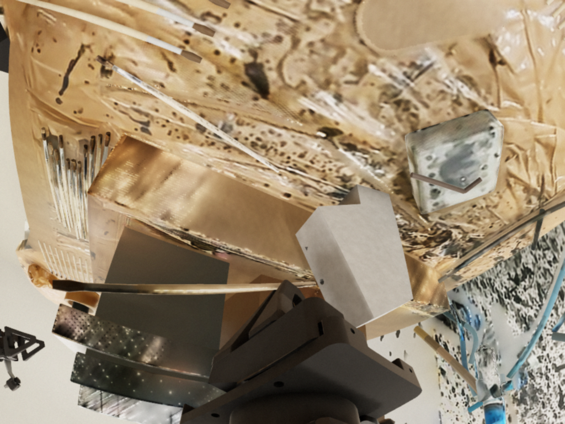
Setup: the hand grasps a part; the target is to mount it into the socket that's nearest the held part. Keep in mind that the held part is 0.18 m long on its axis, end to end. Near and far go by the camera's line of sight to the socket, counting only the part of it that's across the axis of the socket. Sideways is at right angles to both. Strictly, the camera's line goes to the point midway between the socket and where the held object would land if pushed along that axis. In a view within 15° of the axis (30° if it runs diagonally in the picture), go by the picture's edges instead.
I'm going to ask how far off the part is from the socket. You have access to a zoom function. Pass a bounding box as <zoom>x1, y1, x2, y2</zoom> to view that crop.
<zoom>240, 240, 340, 340</zoom>
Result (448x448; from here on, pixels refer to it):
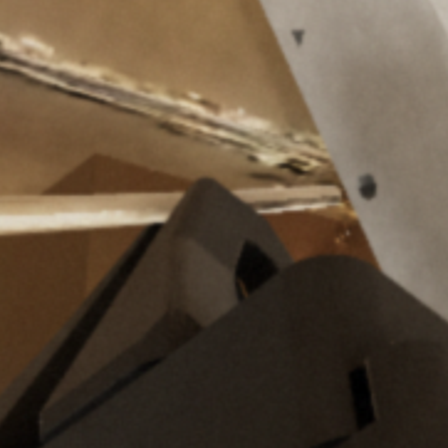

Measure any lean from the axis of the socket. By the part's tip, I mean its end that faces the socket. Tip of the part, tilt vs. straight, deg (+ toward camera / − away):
-14°

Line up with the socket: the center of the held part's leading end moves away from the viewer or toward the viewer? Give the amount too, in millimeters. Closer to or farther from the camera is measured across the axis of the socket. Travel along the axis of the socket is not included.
0.4 mm away

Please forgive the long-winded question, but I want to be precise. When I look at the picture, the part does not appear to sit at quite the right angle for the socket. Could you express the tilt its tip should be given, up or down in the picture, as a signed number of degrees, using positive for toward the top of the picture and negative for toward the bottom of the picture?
+6°

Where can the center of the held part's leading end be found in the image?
(336, 194)

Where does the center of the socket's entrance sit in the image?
(366, 186)

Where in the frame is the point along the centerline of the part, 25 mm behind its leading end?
(240, 202)

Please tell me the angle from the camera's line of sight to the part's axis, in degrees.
39

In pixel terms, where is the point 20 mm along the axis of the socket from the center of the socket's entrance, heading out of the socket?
(277, 209)

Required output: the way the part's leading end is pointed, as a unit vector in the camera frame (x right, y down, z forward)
[0.71, 0.13, 0.69]

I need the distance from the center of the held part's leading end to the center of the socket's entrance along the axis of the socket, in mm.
7.3

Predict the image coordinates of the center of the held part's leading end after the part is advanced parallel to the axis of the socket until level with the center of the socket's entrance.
(368, 186)
